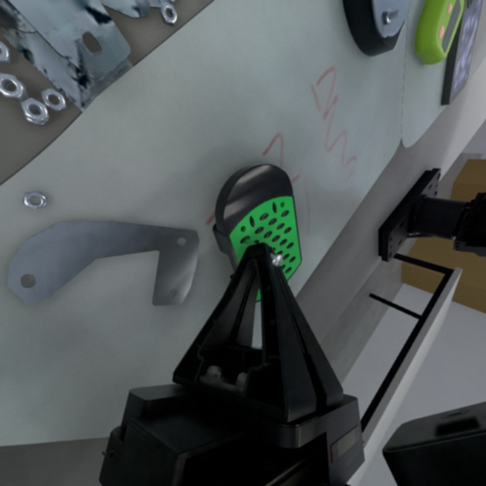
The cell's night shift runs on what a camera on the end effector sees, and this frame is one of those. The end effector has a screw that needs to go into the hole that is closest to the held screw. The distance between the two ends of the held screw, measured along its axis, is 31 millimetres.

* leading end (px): (247, 241)
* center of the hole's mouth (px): (243, 229)
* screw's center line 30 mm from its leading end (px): (277, 261)
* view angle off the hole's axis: 41 degrees
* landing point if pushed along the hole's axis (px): (243, 239)
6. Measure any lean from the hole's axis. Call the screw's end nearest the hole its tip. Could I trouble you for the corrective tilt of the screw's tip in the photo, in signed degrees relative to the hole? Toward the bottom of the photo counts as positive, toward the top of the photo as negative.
+5°
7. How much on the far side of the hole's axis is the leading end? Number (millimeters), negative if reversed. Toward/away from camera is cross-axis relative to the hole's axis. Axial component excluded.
4
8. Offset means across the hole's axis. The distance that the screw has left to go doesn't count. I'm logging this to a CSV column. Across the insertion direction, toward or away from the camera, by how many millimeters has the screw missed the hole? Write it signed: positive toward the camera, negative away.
-4
